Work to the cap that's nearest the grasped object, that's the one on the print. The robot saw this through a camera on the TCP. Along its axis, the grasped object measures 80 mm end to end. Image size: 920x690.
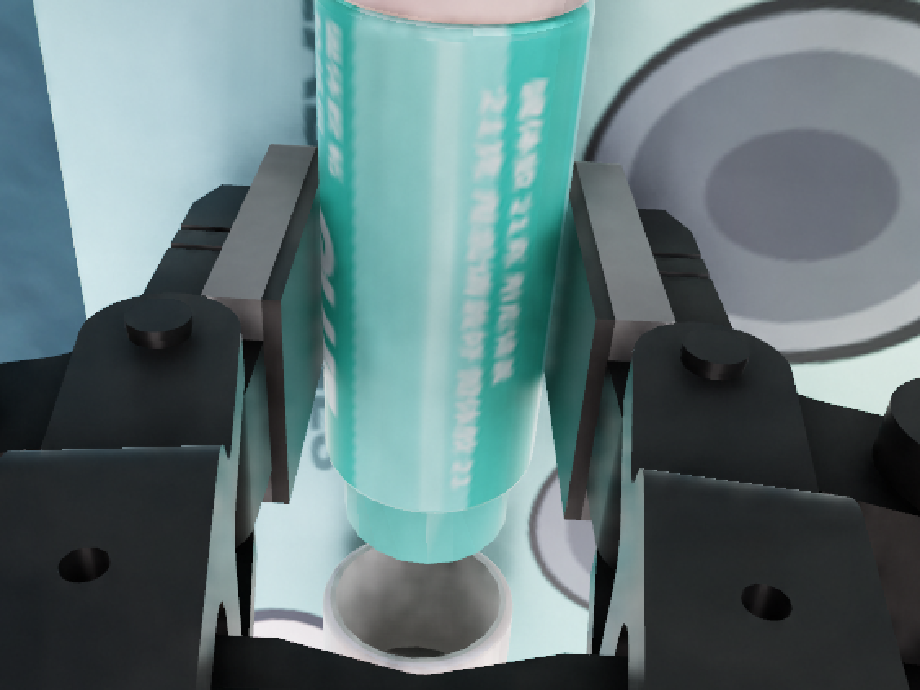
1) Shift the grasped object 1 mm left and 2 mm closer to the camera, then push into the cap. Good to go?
No. Swing the grasped object's tail end 4 degrees farther from the camera, pivoting on its leading end. Then make that move, and push it straight in.
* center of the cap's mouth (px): [418, 594]
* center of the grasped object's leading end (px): [426, 503]
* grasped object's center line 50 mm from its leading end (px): [446, 142]
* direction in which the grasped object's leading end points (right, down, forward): [-0.05, 0.78, 0.62]

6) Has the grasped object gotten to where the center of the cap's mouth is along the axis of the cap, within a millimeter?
no
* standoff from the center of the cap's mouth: 14 mm
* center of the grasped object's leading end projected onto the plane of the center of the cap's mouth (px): [422, 582]
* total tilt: 4 degrees
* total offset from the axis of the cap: 2 mm
